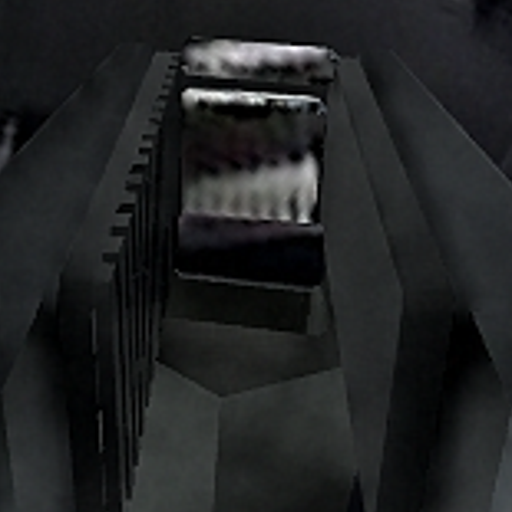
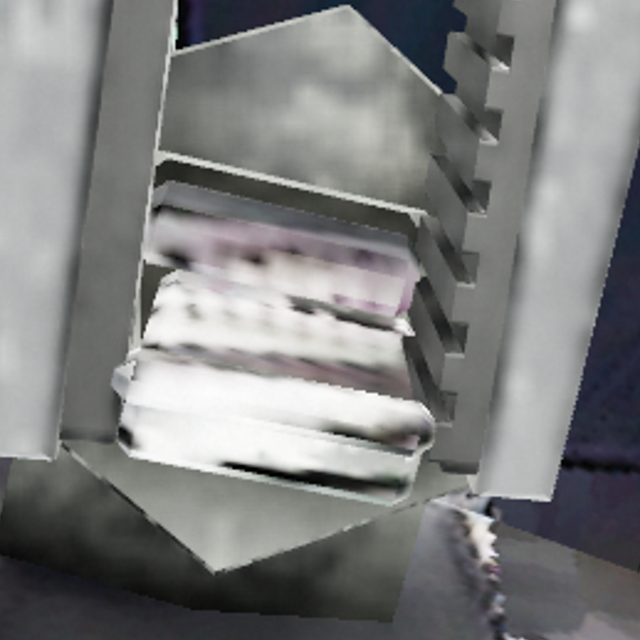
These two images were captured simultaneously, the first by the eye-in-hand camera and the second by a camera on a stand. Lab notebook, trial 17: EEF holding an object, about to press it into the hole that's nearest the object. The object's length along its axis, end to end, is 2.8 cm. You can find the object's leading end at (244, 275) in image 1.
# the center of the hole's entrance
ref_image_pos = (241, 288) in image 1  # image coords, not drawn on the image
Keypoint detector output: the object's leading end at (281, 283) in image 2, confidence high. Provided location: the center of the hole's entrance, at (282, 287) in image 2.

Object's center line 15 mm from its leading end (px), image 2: (273, 356)
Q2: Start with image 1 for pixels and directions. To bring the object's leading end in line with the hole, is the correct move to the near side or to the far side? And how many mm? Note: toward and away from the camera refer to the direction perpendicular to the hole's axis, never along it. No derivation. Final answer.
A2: 0.4 mm to the far side
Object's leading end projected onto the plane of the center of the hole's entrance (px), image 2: (281, 282)
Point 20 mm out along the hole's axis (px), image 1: (253, 150)
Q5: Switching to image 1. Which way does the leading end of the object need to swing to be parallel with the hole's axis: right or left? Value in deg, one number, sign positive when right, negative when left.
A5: 0.4
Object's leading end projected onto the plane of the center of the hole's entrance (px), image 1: (243, 290)
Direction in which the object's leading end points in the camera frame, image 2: [-0.21, -0.29, 0.93]
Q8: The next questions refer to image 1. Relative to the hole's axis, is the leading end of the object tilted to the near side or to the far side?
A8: Near side
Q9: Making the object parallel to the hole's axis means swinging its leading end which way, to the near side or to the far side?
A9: Far side
